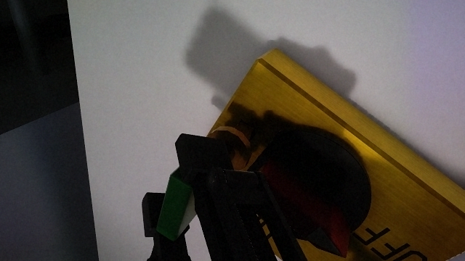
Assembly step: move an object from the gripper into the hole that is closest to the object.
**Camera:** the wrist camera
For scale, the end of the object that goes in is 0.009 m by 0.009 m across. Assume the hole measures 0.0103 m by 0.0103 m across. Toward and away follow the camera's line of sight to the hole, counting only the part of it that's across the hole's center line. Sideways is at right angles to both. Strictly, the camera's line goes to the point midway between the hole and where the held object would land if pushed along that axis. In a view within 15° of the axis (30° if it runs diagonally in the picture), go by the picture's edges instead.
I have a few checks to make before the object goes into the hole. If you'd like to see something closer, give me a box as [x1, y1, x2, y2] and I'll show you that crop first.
[210, 80, 310, 180]
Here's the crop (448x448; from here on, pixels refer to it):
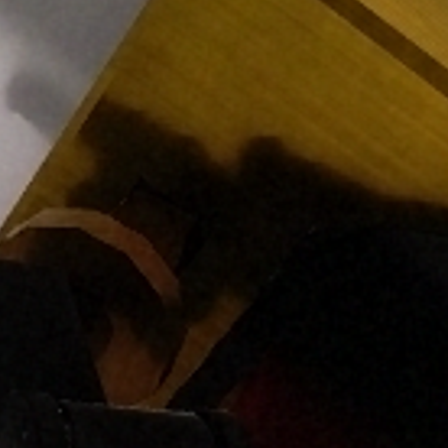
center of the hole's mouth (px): [154, 235]
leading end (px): [160, 224]
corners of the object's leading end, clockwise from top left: [143, 185], [198, 214], [178, 262], [124, 234]
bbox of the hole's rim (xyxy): [103, 182, 206, 286]
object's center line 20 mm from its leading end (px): [96, 294]
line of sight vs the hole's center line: 34°
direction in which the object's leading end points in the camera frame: [0.41, -0.41, 0.81]
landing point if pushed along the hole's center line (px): [166, 218]

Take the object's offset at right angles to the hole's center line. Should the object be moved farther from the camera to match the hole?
Yes

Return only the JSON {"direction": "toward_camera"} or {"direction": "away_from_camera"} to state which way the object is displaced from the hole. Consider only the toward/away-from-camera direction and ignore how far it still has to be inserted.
{"direction": "toward_camera"}

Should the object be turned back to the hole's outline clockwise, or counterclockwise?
clockwise

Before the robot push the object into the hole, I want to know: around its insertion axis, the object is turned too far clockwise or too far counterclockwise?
Too far counterclockwise

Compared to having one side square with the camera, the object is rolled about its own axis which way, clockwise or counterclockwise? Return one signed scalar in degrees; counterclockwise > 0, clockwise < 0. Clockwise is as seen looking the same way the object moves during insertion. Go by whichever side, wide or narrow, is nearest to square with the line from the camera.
+17

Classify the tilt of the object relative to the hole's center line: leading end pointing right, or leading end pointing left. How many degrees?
0°

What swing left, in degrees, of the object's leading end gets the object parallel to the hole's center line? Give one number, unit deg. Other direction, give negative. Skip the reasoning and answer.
0

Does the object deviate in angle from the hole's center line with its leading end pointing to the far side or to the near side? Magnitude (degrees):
0°
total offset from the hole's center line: 0.003 m
